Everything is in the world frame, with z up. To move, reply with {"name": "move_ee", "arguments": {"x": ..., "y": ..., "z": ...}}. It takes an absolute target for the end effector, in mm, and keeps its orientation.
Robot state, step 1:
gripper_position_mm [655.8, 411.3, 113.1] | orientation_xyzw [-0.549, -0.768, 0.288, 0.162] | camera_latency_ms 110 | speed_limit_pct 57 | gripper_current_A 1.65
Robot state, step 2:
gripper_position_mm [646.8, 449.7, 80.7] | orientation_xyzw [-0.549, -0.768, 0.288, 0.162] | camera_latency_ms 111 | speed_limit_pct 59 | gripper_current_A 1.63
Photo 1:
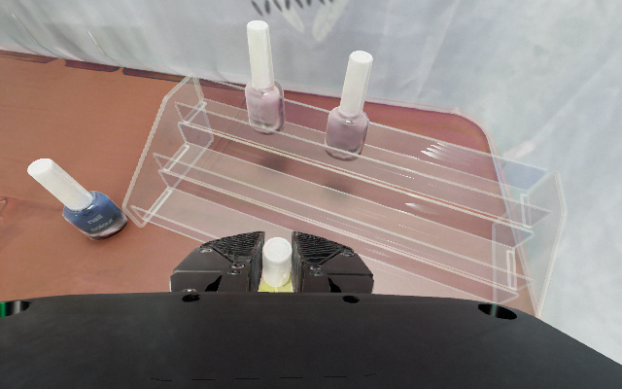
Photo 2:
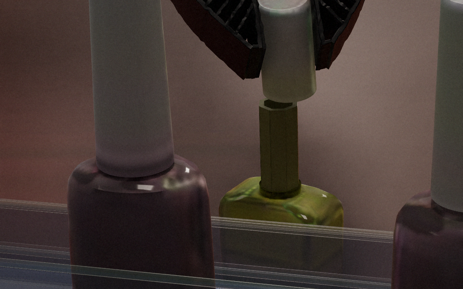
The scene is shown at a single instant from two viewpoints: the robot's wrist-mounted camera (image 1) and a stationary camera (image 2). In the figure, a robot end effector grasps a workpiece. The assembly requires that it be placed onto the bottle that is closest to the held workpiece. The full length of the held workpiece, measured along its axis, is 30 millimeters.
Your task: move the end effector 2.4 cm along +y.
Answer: {"name": "move_ee", "arguments": {"x": 646.8, "y": 473.7, "z": 80.7}}
